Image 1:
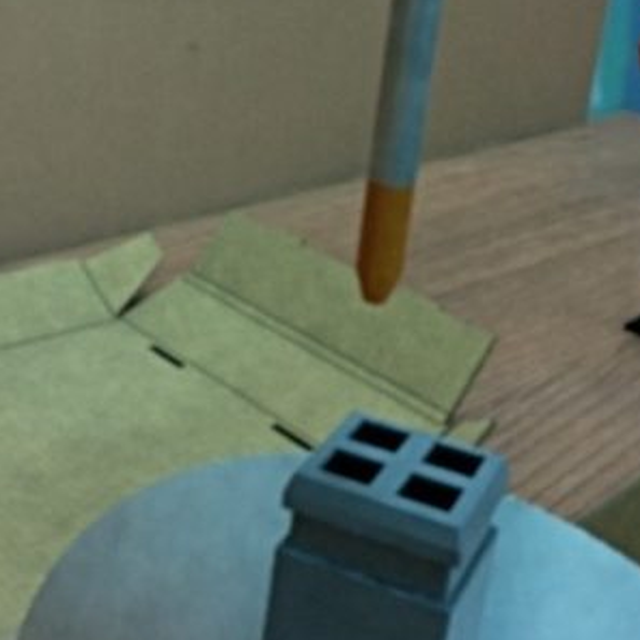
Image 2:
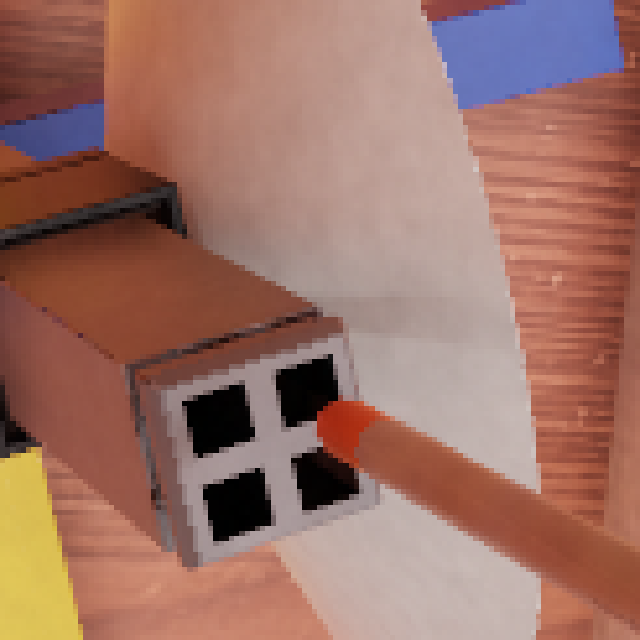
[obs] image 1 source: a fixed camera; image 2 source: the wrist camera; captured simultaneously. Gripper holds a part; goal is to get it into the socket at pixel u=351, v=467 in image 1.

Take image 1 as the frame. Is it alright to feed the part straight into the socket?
Not yet. Swing the part's tail end 3 deg nearer to the camera, pivoting on its leading end. Shift the part 6.5 mm nearer to the camera. Then guide it straight in.
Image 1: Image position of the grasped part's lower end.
(373, 302)
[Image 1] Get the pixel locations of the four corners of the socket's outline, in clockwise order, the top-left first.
(335, 447), (387, 463), (368, 488), (315, 470)
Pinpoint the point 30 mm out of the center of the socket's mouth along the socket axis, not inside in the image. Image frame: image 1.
(389, 210)
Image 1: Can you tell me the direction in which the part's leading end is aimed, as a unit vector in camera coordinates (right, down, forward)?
[-0.08, 0.95, 0.30]
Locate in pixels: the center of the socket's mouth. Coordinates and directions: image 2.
(219, 420)
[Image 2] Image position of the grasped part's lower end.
(330, 418)
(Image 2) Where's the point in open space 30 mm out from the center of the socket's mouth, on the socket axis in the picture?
(309, 494)
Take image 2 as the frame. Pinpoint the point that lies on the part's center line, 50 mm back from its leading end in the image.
(547, 539)
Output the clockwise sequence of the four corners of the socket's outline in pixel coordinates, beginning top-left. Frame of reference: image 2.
(180, 400), (243, 381), (256, 439), (194, 459)
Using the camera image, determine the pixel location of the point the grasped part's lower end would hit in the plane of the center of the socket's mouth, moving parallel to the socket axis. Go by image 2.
(278, 380)
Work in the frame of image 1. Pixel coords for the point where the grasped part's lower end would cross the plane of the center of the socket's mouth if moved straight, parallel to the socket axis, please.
(354, 438)
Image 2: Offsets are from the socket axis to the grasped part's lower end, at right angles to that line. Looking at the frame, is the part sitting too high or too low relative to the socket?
Too high
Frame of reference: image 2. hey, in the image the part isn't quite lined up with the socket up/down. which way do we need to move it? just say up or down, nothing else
down
